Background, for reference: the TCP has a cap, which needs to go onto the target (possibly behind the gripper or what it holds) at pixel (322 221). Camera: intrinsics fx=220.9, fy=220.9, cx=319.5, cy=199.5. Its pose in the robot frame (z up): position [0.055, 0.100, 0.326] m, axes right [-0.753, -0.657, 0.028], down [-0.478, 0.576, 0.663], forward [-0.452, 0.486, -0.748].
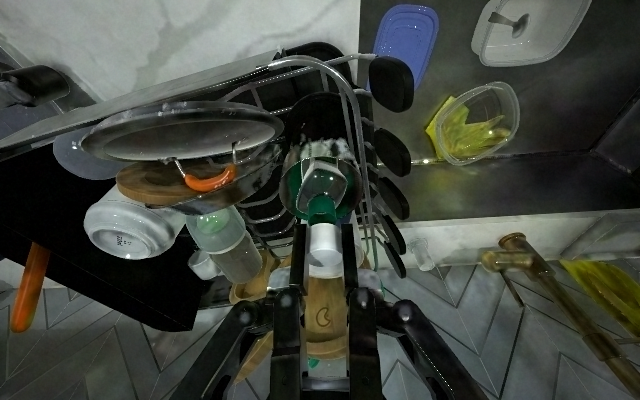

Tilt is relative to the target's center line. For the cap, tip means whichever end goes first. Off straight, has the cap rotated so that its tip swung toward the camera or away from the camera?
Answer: Toward the camera

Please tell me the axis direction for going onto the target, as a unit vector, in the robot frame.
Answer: [0.00, 0.00, -1.00]

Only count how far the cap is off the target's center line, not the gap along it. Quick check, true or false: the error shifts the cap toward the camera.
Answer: True

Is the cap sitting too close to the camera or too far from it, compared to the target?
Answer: Too close

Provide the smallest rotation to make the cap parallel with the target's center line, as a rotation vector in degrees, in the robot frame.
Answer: [5, 4, 0]
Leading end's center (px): (323, 233)
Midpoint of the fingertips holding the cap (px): (323, 232)
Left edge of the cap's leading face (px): (305, 234)
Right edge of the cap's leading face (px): (341, 232)
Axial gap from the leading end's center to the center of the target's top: 13.1 mm
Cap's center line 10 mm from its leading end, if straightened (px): (324, 246)
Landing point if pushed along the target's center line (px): (322, 218)
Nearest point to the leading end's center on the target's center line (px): (322, 236)
